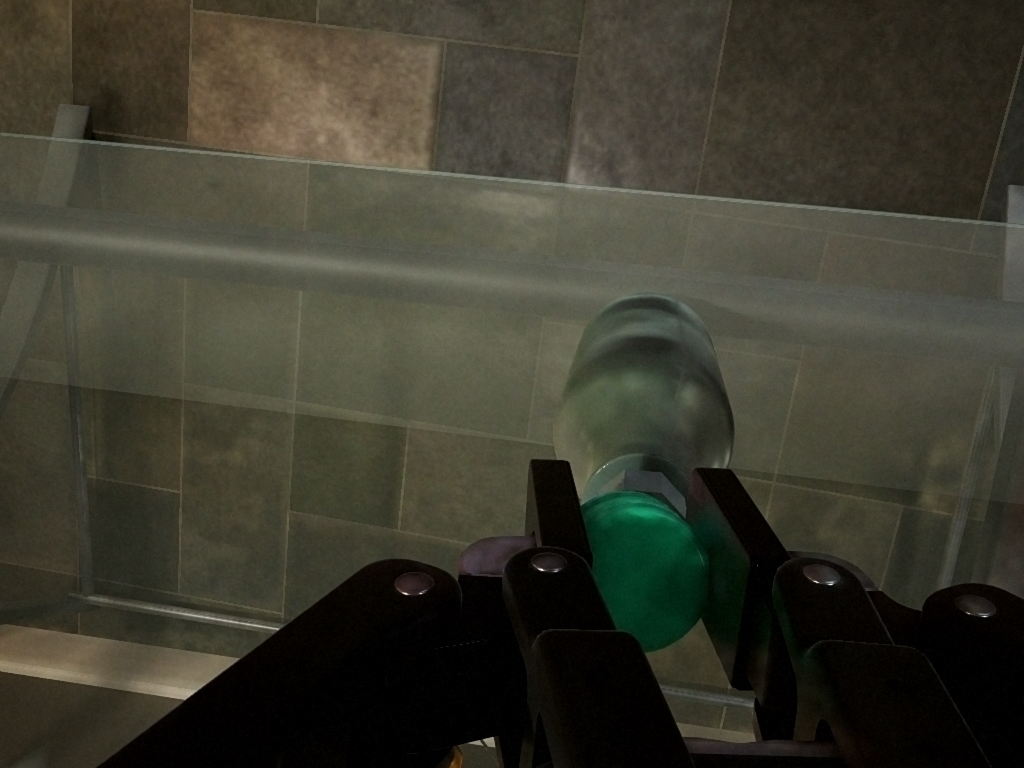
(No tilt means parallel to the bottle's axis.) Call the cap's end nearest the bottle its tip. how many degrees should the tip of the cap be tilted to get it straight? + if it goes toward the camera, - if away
+11°

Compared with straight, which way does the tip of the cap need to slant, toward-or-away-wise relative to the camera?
Toward the camera

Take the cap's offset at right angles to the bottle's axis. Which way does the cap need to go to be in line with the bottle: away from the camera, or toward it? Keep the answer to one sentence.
It needs to go away from the camera.

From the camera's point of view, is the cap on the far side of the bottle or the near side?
The near side

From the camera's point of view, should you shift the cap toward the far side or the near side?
The far side

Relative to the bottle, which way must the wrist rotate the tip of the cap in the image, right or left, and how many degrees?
Right, 12 degrees

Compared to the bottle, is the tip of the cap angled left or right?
Left.

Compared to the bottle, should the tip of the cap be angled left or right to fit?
Right.

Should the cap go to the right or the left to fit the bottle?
It should go to the right.

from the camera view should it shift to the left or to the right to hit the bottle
to the right

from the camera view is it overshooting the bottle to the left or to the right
to the left
